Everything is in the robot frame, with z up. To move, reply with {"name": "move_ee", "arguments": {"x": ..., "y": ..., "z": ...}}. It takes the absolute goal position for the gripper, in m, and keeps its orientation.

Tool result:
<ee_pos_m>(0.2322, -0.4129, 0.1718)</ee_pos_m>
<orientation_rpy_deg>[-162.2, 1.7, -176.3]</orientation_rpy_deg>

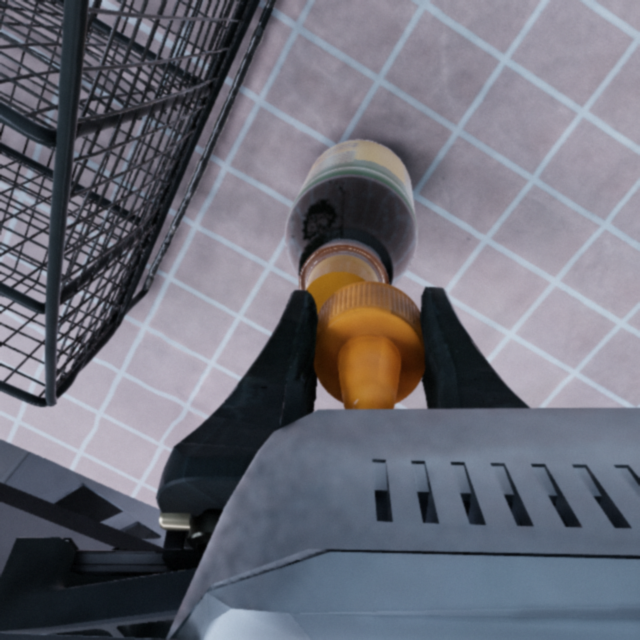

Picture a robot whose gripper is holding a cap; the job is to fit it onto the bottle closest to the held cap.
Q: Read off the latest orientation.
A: [-162.2, 1.7, -176.3]
